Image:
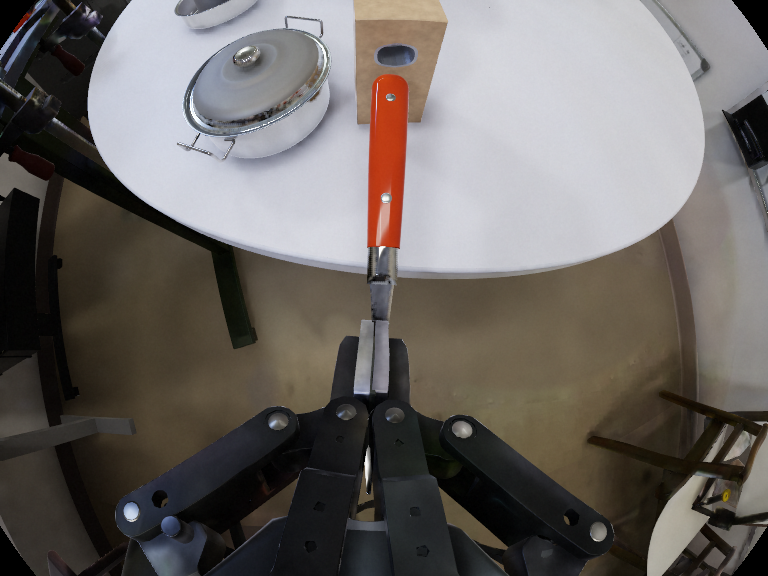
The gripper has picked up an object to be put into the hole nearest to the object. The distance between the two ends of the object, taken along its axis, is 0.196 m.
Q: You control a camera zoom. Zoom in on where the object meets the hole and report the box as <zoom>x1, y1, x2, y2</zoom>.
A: <zoom>340, 0, 520, 180</zoom>
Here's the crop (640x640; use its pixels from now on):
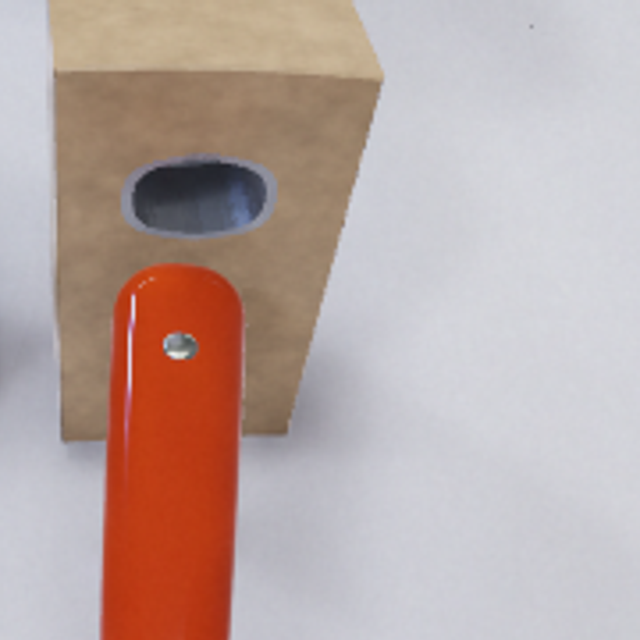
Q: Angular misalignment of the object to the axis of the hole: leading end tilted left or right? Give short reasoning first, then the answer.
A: Leading end at (181, 272)
50 mm back along its center line: (167, 582)
If it were straight, that would be at (224, 561)
The difference has a component of 61.4 px left
At about 8.32 px/mm, that's 61.4 / 8.32 = 7.4 mm
Its rear end leans asin(7.4 / 50) = 9° that way, so its leading end points right
So: Right
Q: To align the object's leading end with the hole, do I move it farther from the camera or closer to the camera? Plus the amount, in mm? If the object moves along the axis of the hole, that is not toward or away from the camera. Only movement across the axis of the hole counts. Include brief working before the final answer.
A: Leading end at (181, 272), hole at (199, 197)
Gap along the axis ≈ 11.7 mm
Pushed straight in, it lands at (172, 221)
Its miss has a component of 19.3 px farther from the camera
Scale that way ≈ 4.86 px/mm
Offset = 19.3 / 4.86 = 4.0 mm
So: Closer, 4.0 mm
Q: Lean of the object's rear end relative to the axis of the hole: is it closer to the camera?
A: No
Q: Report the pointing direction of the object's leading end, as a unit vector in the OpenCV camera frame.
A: [0.04, -1.00, 0.01]
